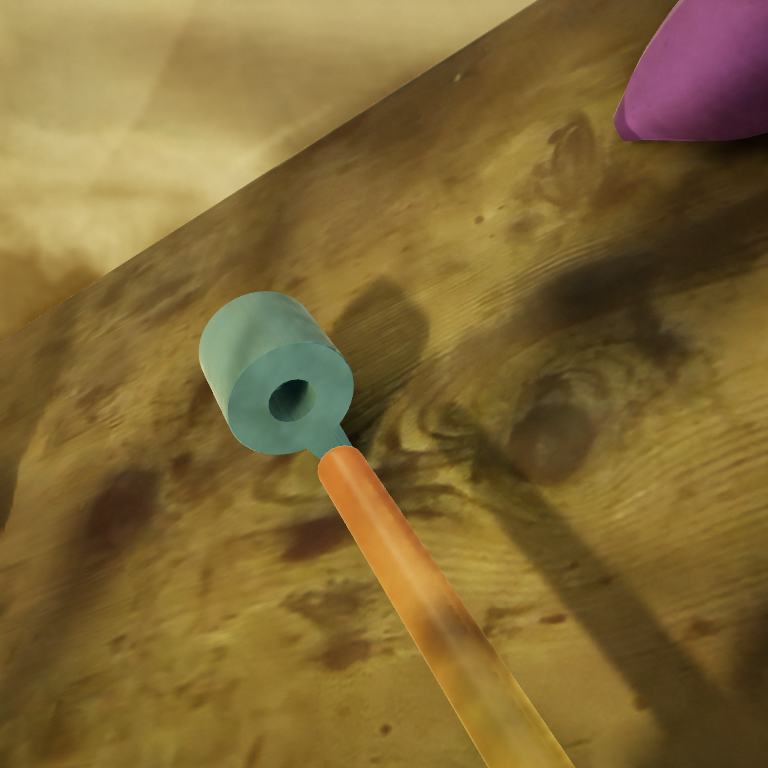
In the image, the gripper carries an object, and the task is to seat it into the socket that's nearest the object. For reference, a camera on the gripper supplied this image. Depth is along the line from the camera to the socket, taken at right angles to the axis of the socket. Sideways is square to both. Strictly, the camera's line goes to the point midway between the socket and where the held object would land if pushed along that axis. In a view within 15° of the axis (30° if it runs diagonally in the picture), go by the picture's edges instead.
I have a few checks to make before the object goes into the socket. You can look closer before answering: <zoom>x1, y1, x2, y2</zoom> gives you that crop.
<zoom>200, 280, 530, 610</zoom>
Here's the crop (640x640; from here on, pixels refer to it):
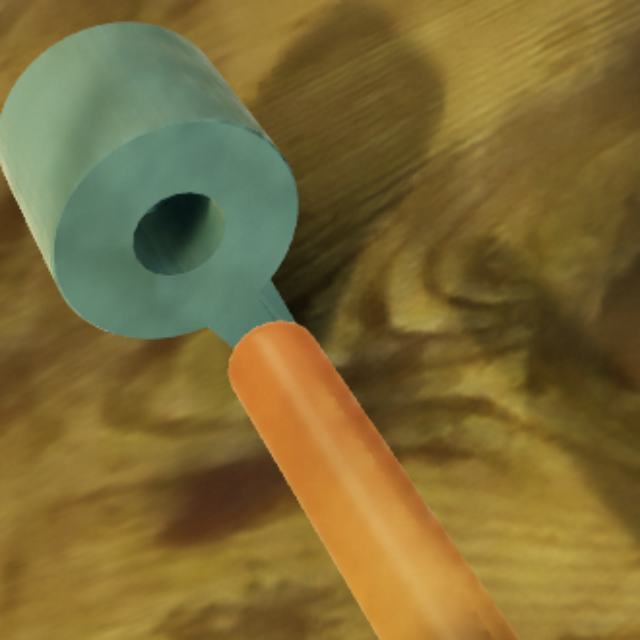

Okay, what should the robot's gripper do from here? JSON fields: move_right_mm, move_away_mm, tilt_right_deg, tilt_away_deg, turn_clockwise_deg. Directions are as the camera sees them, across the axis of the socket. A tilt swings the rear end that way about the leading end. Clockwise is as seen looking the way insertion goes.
{"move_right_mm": -1.6, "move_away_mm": 2.5, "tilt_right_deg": 0, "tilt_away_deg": -1, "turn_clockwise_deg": 0}

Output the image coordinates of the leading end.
(265, 350)

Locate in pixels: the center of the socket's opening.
(179, 234)

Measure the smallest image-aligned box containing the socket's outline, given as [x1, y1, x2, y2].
[133, 193, 225, 274]

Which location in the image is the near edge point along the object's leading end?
(248, 322)

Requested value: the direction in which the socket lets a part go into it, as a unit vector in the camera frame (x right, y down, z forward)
[-0.42, -0.51, 0.75]

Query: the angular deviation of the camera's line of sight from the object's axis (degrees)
45

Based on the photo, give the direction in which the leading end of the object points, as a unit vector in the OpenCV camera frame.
[-0.42, -0.52, 0.74]

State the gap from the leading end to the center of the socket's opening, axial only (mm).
32.4

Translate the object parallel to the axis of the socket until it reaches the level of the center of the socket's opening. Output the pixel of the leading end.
(182, 217)
